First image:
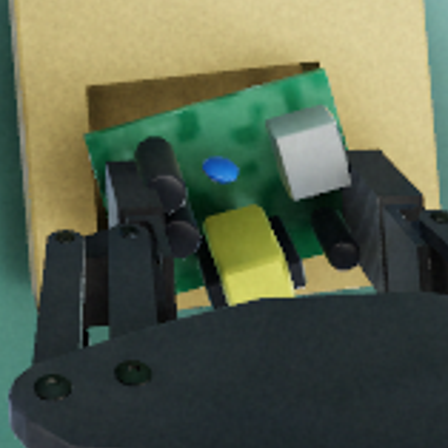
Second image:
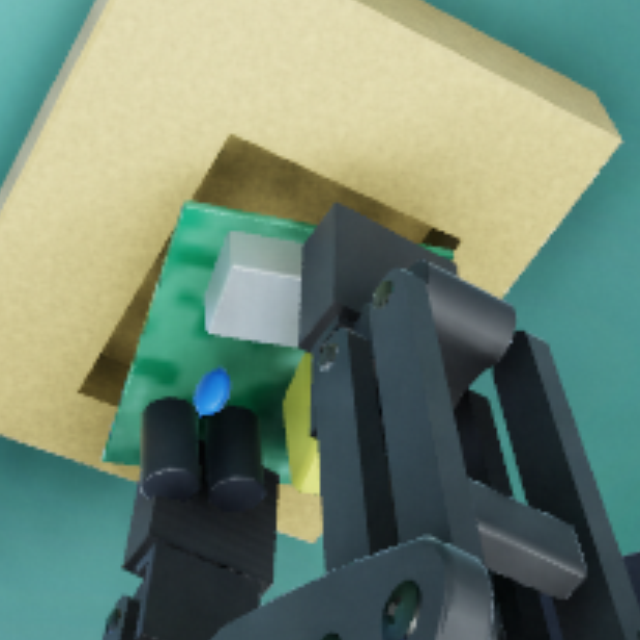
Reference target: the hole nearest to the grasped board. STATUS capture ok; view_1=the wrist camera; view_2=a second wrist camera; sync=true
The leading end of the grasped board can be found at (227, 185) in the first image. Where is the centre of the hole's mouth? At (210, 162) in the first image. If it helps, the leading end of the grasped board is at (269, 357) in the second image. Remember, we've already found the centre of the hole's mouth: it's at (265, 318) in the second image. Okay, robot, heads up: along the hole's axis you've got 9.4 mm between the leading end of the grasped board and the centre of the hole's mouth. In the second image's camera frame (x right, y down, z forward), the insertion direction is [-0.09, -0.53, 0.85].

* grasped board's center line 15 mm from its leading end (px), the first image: (248, 234)
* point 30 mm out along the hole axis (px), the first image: (263, 244)
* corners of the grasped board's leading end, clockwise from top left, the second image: (183, 198), (453, 249), (337, 484), (101, 455)
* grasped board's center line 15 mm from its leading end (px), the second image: (277, 441)
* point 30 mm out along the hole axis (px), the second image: (273, 465)
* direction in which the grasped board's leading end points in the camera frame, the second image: [-0.12, -0.62, 0.78]
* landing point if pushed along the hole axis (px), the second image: (266, 316)
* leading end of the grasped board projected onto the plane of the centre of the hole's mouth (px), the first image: (212, 162)
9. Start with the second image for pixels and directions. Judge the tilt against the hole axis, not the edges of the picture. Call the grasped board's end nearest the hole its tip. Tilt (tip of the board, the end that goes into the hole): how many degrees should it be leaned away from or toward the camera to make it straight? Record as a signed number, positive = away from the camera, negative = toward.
6.9°
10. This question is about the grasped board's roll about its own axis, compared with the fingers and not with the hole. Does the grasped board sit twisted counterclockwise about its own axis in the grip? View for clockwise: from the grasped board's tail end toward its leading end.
yes
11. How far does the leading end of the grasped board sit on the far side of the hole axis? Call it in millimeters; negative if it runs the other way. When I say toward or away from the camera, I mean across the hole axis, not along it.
-0.3
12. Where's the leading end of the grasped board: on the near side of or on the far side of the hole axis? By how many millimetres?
near side, 0.3 mm
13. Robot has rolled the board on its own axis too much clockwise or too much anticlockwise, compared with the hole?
anticlockwise
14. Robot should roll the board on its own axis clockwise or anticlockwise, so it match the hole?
clockwise
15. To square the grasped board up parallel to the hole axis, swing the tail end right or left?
left
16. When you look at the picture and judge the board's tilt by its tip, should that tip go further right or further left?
The tip should go further right.
